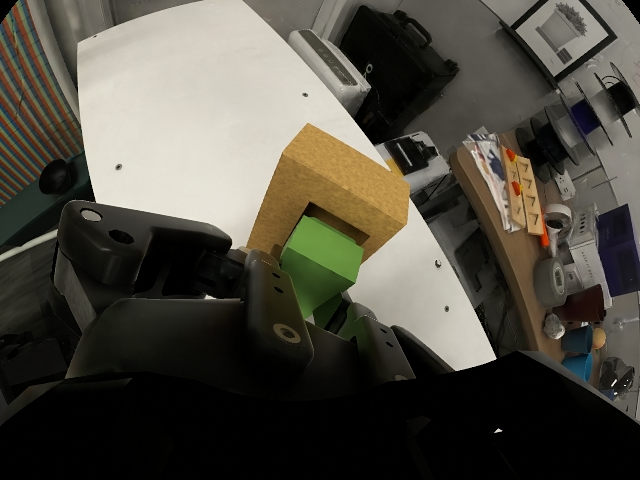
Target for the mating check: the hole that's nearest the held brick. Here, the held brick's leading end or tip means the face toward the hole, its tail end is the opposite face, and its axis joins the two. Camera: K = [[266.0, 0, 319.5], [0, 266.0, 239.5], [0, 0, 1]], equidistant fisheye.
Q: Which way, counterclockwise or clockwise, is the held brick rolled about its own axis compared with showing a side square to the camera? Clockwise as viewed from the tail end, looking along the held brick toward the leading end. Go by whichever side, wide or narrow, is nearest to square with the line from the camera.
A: clockwise

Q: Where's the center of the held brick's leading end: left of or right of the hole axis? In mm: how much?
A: left, 1 mm

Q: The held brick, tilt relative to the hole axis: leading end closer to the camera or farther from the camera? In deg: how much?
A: 0°

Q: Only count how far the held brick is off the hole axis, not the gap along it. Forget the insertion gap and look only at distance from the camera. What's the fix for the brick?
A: Move it toward the camera.

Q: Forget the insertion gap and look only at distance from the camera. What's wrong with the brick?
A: Too far from the camera.

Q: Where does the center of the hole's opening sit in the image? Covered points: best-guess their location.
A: [313, 252]

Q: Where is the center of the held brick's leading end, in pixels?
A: [311, 256]

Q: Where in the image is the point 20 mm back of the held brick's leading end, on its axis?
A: [298, 286]

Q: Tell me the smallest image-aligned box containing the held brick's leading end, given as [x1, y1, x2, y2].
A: [275, 214, 358, 287]

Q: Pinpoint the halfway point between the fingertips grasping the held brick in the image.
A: [299, 278]

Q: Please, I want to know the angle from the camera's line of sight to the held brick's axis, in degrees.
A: 55°

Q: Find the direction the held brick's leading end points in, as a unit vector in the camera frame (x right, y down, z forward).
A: [0.29, -0.72, 0.63]

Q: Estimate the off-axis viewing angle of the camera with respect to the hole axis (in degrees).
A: 53°

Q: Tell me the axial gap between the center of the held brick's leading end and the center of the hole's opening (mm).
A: 2 mm

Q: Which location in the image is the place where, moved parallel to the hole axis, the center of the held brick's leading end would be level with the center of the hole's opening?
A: [312, 254]

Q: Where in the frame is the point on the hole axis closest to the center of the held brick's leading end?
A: [312, 255]
